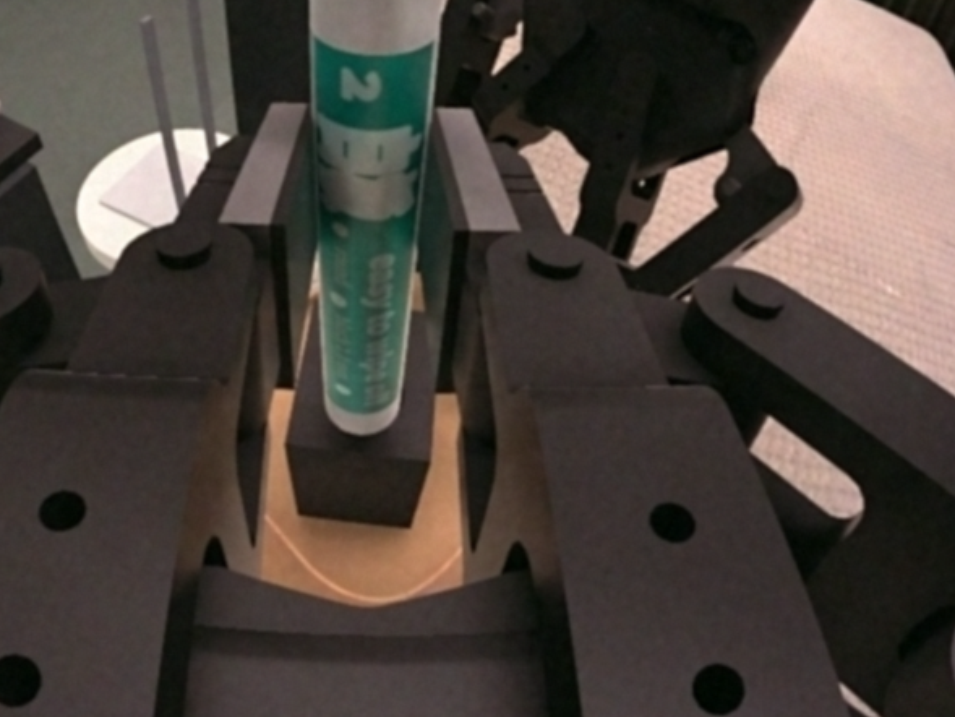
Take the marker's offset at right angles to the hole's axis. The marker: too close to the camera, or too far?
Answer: Too close
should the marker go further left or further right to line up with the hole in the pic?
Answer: further right
